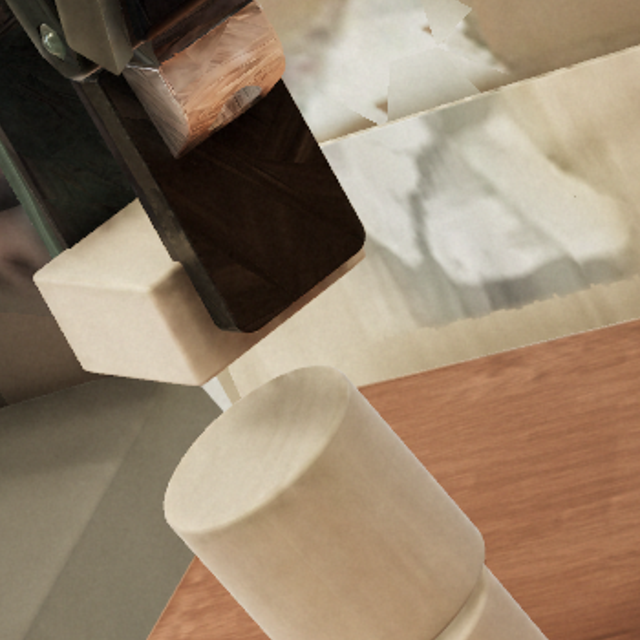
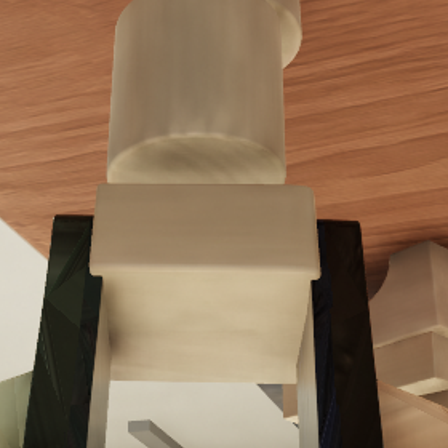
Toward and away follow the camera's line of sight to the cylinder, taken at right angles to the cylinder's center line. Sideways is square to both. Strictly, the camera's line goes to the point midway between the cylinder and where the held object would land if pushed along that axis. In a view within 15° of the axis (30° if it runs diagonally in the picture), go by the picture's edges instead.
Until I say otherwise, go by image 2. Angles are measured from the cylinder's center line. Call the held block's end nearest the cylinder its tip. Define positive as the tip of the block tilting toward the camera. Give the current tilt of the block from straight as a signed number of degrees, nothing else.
-12

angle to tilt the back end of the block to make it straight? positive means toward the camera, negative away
-12°

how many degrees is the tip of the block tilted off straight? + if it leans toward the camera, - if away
-12°

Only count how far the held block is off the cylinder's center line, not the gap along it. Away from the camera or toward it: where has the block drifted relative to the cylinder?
Toward it

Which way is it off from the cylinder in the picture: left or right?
Right
